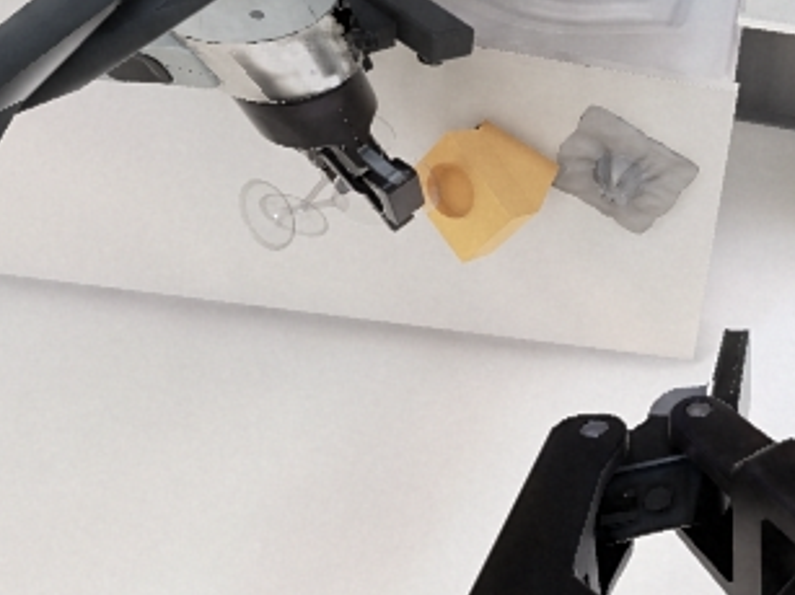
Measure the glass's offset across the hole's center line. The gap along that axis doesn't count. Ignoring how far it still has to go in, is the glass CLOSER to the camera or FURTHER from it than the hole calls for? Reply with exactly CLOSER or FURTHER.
FURTHER
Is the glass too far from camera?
Yes
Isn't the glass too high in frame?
Yes
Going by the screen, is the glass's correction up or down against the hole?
The correction is down on the screen.
